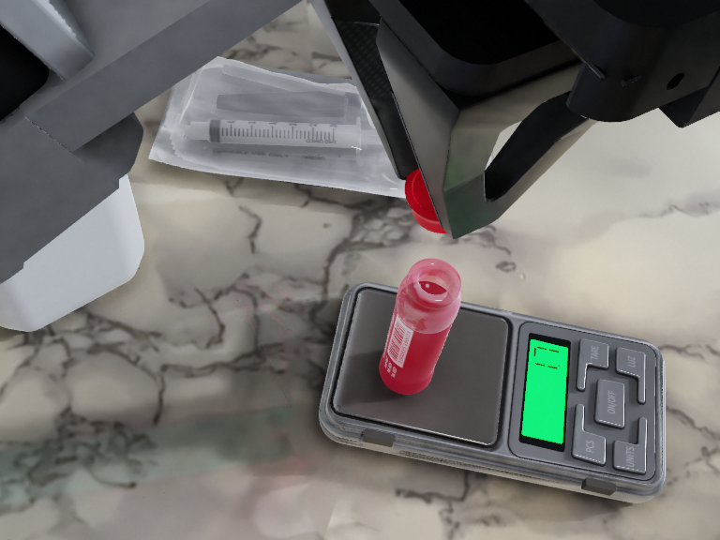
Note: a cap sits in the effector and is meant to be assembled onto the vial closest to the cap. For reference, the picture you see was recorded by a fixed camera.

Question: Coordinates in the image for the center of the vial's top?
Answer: [434, 279]
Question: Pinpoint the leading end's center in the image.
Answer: [443, 205]
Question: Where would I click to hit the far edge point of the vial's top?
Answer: [441, 258]
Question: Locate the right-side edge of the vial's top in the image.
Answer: [461, 287]
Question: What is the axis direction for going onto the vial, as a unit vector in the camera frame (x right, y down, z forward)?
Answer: [-0.09, 0.53, 0.84]
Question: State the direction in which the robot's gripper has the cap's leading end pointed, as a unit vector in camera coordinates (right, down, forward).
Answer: [0.12, 0.43, 0.90]
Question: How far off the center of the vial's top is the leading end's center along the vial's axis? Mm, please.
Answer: 35 mm
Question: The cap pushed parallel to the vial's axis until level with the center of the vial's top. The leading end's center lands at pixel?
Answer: [421, 280]
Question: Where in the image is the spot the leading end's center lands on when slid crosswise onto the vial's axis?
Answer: [458, 205]
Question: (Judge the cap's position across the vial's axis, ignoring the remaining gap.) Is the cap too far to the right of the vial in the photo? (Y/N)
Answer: N
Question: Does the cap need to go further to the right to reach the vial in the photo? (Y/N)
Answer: Y
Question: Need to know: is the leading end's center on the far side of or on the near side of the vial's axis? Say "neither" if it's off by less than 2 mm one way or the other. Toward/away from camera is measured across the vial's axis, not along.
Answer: neither
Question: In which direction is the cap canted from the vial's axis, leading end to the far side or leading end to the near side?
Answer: Far side
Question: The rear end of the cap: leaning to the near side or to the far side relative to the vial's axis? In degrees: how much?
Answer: Near side, 10°
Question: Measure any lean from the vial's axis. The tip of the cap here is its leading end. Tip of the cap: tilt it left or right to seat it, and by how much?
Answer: Left by 9°
